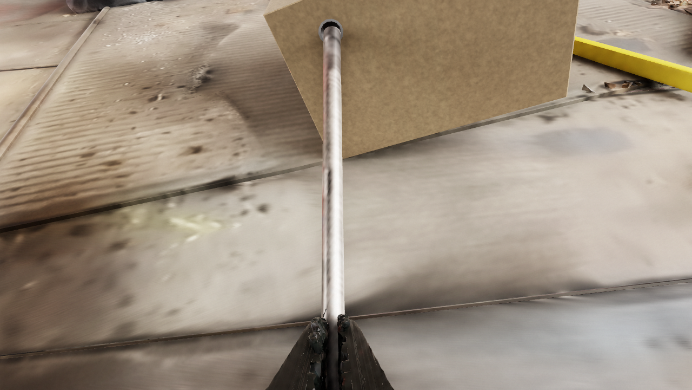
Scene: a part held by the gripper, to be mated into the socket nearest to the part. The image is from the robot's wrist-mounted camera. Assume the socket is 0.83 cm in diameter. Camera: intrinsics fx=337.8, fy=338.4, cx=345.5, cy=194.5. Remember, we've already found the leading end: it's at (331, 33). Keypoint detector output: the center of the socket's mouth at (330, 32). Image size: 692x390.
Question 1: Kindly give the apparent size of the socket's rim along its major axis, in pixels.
22

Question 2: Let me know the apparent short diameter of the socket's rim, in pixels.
20

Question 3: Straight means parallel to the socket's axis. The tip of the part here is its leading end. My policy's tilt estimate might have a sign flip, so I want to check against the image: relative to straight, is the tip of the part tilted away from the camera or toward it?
The tip is tilted toward the camera.

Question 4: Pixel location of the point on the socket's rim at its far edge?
(330, 42)

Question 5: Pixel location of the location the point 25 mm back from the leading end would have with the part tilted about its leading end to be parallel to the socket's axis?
(330, 59)

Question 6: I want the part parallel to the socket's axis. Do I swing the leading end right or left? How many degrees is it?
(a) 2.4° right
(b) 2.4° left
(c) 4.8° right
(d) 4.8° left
a

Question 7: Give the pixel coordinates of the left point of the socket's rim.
(320, 31)

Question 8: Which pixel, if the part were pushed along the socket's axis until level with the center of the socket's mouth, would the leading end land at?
(332, 31)

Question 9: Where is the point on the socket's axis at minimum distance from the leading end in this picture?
(330, 34)

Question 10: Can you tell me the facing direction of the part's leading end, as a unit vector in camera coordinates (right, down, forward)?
[-0.02, -0.93, 0.35]

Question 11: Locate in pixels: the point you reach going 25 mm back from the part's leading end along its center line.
(332, 84)

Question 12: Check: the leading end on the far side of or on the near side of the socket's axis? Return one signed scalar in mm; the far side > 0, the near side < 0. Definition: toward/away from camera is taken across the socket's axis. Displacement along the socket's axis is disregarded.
0
